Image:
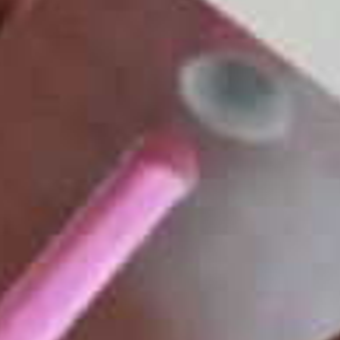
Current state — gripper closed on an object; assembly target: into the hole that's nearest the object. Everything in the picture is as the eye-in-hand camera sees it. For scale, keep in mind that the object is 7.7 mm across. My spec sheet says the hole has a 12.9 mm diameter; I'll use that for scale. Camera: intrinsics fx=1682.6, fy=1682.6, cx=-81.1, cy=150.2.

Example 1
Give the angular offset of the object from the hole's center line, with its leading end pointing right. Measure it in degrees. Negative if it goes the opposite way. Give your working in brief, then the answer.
Leading end at (175, 150)
20 mm back along its center line: (65, 278)
If it were straight, that would be at (95, 280)
The difference has a component of 26.9 px left
At about 9.31 px/mm, that's 26.9 / 9.31 = 2.9 mm
Its back end leans asin(2.9 / 20) = 8° that way, so its leading end points right
So: 8

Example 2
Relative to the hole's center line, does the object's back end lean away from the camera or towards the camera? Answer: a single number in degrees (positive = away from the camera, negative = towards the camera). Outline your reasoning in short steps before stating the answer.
If it were straight, the object would be seen about 54° from end-on
It's seen about 66° from end-on
Its back end leans 66 - 54 = 12° away from the camera, so its leading end points towards the camera
So: 12

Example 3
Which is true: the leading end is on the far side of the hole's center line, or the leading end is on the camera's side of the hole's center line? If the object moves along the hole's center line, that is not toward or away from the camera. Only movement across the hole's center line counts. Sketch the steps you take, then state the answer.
Leading end at (175, 150), hole at (234, 98)
Gap along the axis ≈ 8.2 mm
Pushed straight in, it lands at (205, 101)
Its miss has a component of 17.1 px away from the camera
Scale that way ≈ 5.41 px/mm
Offset = 17.1 / 5.41 = 3.2 mm
So: Far side
